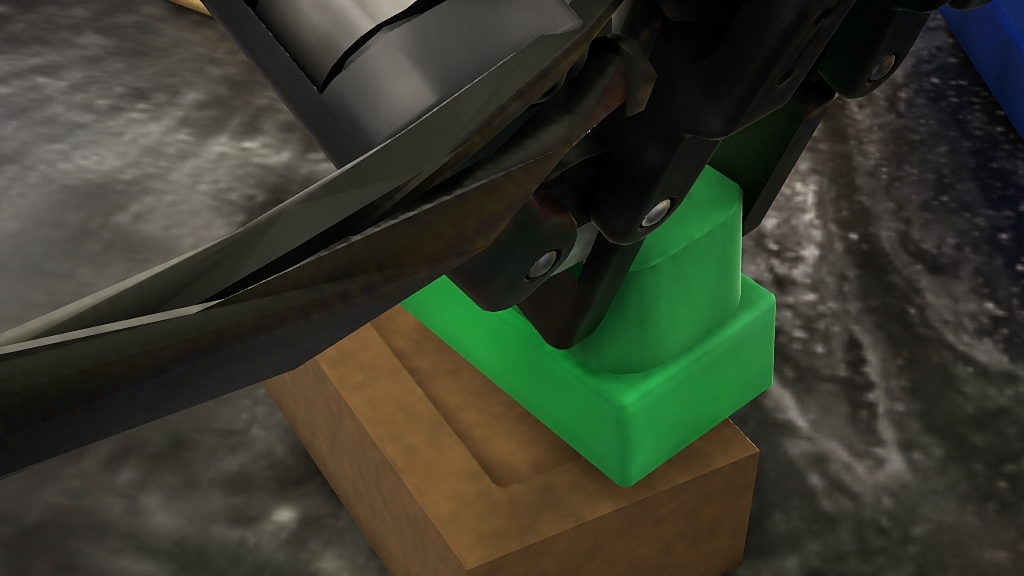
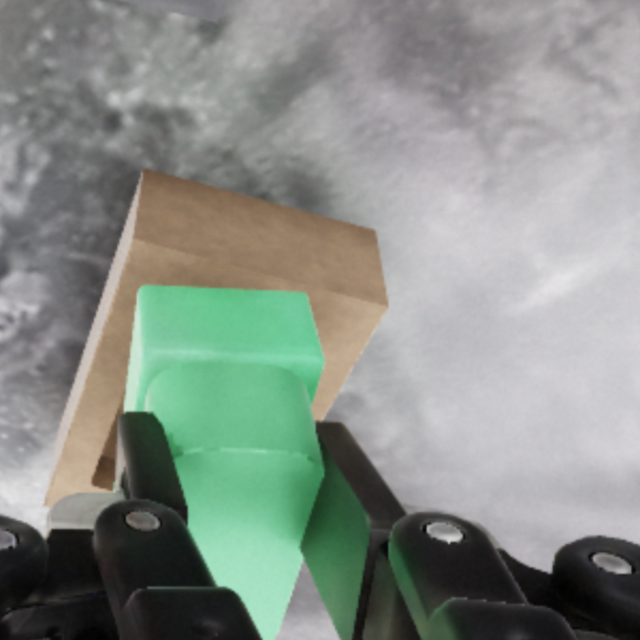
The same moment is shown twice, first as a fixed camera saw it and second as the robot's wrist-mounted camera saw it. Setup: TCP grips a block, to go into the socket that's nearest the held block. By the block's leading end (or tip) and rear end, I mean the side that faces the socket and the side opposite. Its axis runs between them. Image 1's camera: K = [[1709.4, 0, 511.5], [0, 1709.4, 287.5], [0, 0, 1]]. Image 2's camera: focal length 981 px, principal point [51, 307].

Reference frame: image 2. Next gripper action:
Swing the block's rear end 7° to the left, pivoting on its leading end. Twist it 10° clockwise, as seen from its rear end. Shift the block 2.3 mm to the left and 19.1 mm further from the camera. Then slide it straight in.
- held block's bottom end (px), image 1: [563, 329]
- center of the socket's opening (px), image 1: [489, 339]
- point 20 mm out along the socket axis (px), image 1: [491, 247]
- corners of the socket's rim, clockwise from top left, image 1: [325, 265], [482, 216], [671, 422], [498, 489]
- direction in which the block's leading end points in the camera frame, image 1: [0.08, 0.73, 0.68]
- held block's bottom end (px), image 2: [200, 406]
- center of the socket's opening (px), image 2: [189, 417]
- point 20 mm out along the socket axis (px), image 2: [185, 483]
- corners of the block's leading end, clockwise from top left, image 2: [138, 283], [309, 291], [251, 506], [112, 500]
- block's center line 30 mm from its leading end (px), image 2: [215, 525]
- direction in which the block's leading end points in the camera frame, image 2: [0.03, -0.65, 0.76]
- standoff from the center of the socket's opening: 15.5 mm
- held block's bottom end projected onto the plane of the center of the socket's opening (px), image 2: [203, 356]
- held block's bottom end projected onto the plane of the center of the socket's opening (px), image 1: [559, 400]
